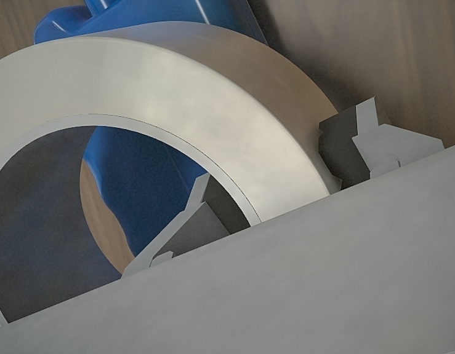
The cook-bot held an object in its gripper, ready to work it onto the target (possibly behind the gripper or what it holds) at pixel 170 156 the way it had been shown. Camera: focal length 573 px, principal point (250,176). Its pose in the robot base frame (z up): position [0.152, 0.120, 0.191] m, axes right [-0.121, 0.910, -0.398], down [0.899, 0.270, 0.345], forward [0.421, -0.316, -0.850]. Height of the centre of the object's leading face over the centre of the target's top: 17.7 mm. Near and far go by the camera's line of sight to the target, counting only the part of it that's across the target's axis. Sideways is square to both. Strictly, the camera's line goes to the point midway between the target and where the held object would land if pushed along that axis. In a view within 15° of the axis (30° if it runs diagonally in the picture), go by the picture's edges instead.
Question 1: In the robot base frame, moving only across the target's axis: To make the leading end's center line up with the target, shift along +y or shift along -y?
-y
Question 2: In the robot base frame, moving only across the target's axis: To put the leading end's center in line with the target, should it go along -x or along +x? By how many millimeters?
-x, 7 mm
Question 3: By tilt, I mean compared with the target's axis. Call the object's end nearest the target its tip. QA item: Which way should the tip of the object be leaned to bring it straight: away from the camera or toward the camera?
The tip should be leaned 9° toward the camera.
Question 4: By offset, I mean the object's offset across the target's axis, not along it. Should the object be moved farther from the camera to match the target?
Yes
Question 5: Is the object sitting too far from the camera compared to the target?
No
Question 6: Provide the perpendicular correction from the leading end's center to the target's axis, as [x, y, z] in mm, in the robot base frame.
[-6.5, -17.0, 0.0]
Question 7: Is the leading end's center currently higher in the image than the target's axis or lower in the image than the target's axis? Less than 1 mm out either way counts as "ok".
Lower
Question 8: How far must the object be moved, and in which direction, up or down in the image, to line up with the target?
17 mm up
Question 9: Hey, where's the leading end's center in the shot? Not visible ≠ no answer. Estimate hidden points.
(186,205)
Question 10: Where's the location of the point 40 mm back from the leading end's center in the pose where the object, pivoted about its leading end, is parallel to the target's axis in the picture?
(112,263)
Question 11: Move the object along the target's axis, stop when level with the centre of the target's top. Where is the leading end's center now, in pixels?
(211,185)
